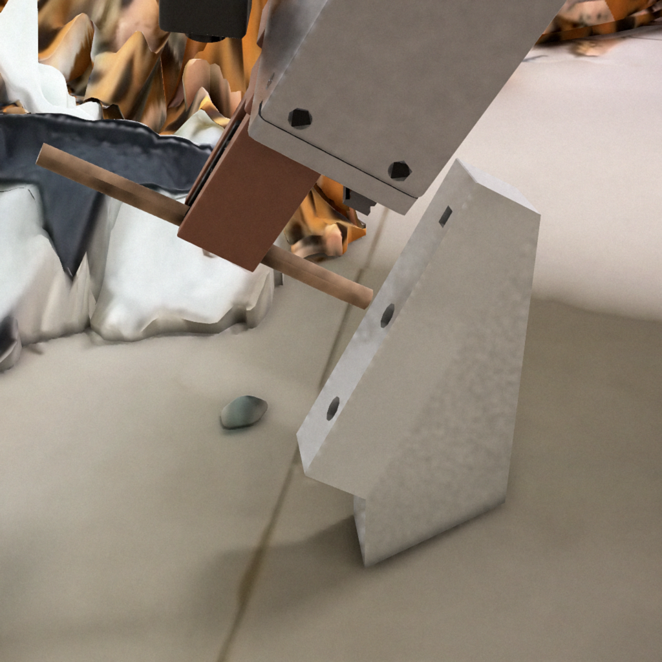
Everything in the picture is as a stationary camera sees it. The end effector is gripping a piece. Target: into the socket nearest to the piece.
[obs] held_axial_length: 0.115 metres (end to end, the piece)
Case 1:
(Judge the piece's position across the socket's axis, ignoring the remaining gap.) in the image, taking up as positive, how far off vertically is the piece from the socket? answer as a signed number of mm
+2.1 mm
